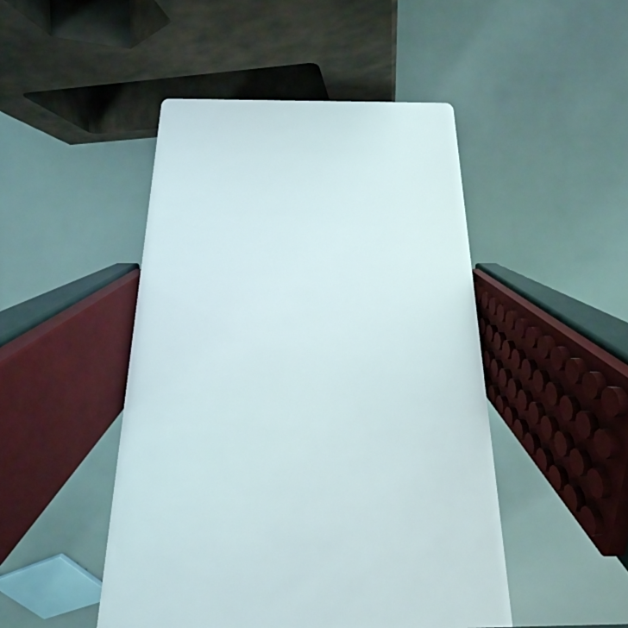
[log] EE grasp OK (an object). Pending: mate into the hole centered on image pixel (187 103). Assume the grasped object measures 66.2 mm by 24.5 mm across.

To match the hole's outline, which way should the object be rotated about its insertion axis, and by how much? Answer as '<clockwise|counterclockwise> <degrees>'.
counterclockwise 10

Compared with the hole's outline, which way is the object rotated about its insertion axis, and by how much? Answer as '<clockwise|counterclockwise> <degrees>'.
clockwise 10

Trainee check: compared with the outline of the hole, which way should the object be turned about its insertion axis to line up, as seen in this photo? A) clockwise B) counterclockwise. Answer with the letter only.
B

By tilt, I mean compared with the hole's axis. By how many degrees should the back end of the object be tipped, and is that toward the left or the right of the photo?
4°, toward the right.

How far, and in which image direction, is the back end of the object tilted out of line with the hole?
4° to the left

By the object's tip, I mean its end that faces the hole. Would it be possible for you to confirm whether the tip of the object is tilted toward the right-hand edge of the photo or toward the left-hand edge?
It is tilted toward the right-hand edge.

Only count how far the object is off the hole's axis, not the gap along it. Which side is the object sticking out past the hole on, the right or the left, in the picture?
right

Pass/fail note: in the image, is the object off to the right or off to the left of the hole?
Off to the right

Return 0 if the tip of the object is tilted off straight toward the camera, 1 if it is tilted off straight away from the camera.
1

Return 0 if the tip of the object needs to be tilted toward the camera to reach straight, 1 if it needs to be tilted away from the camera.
0

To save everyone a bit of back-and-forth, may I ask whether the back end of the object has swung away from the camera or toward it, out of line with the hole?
Toward
